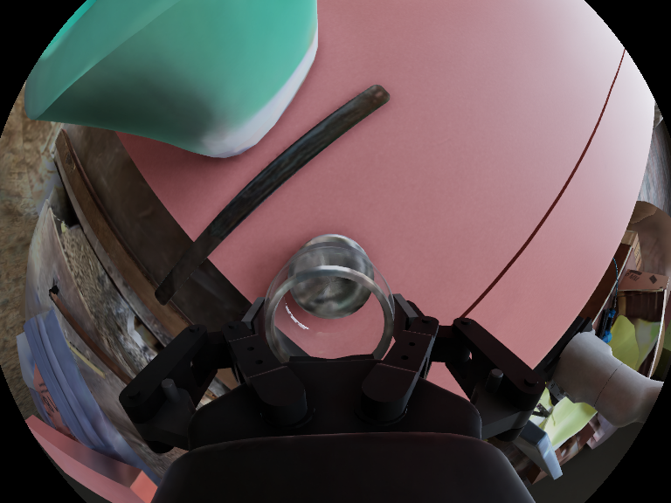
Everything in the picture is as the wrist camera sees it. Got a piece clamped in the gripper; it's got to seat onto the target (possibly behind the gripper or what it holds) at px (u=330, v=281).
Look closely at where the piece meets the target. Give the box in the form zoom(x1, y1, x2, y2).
zoom(260, 210, 410, 360)
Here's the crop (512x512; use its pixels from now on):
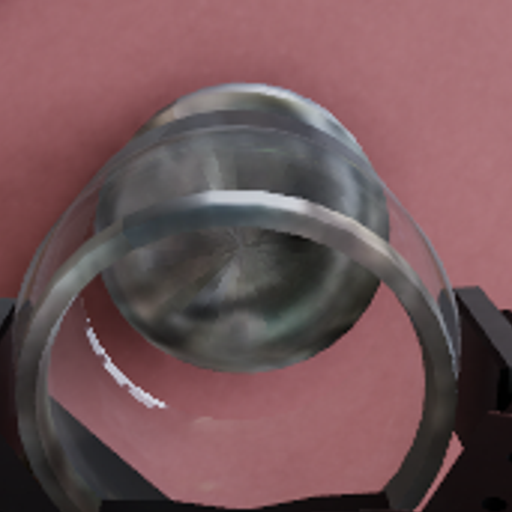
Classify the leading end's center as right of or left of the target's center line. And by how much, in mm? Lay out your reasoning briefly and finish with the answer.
Leading end at (236,282), target at (240,245)
Gap along the axis ≈ 11.5 mm
Pushed straight on, it lands at (237,265)
Its miss has a component of 2.3 px left
Scale that way ≈ 4.39 px/mm
Offset = 2.3 / 4.39 = 0.5 mm
So: left, 0.5 mm
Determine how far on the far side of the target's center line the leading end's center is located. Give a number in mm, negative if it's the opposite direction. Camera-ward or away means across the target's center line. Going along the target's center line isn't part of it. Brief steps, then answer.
Leading end at (236,282), target at (240,245)
Gap along the axis ≈ 11.5 mm
Pushed straight on, it lands at (237,265)
Its miss has a component of 19.8 px farther from the camera
Scale that way ≈ 4.15 px/mm
Offset = 19.8 / 4.15 = 4.8 mm
So: 4.8
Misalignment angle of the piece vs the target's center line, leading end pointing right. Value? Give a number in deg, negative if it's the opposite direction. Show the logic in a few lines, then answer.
Leading end at (236,282)
50 mm back along its center line: (236,382)
If it were straight, that would be at (231,385)
The difference has a component of 4.7 px right
At about 6.3 px/mm, that's 4.7 / 6.3 = 0.7 mm
Its rear end leans asin(0.7 / 50) = 1° that way, so its leading end points left
So: -1
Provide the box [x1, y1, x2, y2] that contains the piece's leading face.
[73, 119, 400, 425]
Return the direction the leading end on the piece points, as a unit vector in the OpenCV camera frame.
[-0.02, -0.16, 0.99]
